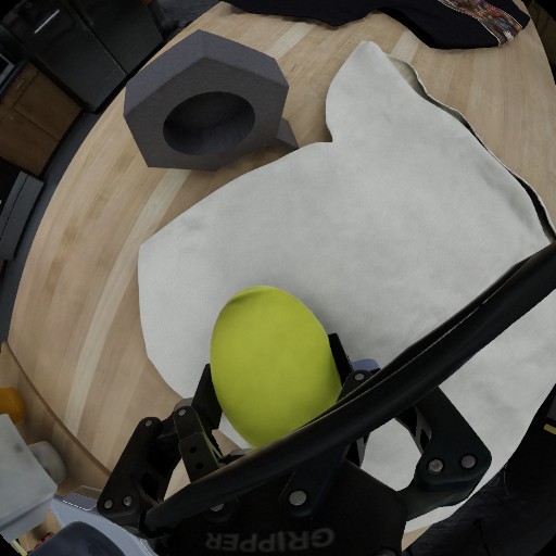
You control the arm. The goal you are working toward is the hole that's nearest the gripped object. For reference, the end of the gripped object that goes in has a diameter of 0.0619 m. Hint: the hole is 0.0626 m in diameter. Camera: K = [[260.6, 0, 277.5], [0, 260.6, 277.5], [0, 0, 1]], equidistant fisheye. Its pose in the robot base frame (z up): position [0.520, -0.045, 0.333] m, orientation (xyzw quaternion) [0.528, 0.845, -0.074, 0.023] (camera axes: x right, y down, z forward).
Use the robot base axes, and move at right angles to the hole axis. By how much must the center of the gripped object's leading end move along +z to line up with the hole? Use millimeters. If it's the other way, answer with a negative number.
+14
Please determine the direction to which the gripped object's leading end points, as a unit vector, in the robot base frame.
[-0.73, -0.68, 0.01]
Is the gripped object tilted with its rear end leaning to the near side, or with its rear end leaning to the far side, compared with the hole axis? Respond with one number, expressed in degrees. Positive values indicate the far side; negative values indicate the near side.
+1
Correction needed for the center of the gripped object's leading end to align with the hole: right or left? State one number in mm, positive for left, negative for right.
+1
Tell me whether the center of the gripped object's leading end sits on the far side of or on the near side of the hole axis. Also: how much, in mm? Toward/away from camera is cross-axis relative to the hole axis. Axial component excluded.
far side, 14 mm
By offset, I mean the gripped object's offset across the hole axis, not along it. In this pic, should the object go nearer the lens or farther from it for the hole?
Nearer
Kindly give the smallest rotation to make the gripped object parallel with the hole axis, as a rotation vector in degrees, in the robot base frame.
[0, -1, -1]
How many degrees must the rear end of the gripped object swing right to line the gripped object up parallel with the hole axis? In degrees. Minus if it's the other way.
-1
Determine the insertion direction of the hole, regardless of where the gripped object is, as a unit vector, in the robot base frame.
[-0.74, -0.67, 0.00]
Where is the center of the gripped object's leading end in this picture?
[249, 287]
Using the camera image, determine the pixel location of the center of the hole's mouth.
[209, 127]
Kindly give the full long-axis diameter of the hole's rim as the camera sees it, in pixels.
94 px
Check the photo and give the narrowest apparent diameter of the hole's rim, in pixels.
61 px
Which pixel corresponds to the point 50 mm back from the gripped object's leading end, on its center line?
[274, 370]
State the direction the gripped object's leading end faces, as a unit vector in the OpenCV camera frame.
[-0.28, -0.95, 0.12]
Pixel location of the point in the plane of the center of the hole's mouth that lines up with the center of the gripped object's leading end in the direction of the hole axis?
[213, 139]
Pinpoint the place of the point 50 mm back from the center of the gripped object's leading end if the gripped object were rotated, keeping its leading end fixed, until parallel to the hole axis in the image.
[272, 370]
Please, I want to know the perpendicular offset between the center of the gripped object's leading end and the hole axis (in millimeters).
14 mm
